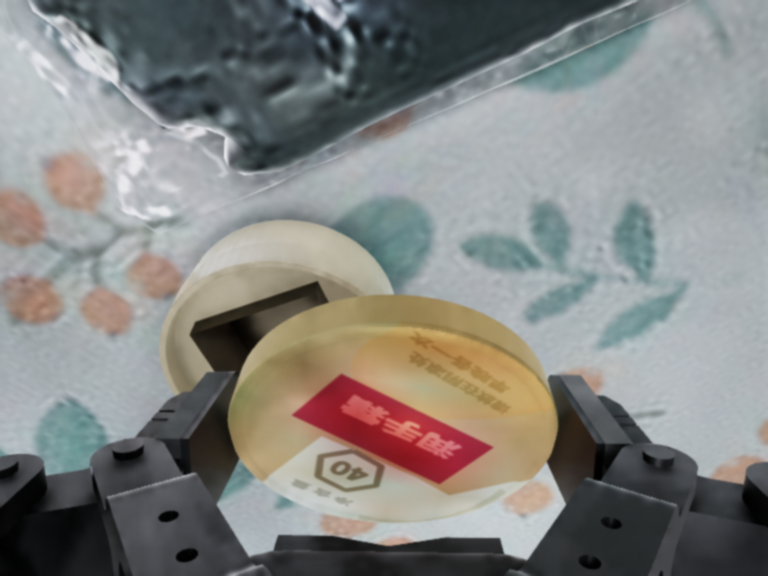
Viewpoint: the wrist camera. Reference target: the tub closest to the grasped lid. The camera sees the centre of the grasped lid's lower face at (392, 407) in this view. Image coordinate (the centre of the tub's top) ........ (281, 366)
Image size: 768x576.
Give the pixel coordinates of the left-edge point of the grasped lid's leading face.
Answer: (237, 393)
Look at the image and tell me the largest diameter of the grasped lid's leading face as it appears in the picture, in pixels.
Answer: 311 px
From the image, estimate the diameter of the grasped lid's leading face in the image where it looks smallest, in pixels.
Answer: 195 px
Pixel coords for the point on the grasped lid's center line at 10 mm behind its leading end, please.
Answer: (392, 442)
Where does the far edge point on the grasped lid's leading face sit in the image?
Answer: (375, 489)
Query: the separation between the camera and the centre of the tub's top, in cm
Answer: 17.7 cm
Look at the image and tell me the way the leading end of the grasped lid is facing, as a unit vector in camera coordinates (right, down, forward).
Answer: [0.02, -0.66, 0.75]
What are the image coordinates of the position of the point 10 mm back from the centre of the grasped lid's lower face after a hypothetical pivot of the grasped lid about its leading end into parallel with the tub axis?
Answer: (393, 438)
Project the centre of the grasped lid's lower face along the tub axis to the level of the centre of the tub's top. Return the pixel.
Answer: (391, 345)
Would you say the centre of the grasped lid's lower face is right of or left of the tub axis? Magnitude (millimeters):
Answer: Right, 29.6 mm
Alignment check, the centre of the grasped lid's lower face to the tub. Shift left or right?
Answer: Left
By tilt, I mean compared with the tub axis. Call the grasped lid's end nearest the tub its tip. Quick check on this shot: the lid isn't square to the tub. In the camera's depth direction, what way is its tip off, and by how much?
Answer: Toward the camera, 9.0°
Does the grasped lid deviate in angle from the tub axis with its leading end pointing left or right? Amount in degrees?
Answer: Right, 0.3 degrees
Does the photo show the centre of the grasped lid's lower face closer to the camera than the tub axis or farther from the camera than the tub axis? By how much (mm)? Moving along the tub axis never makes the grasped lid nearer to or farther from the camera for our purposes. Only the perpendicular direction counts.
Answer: Closer, 11.1 mm
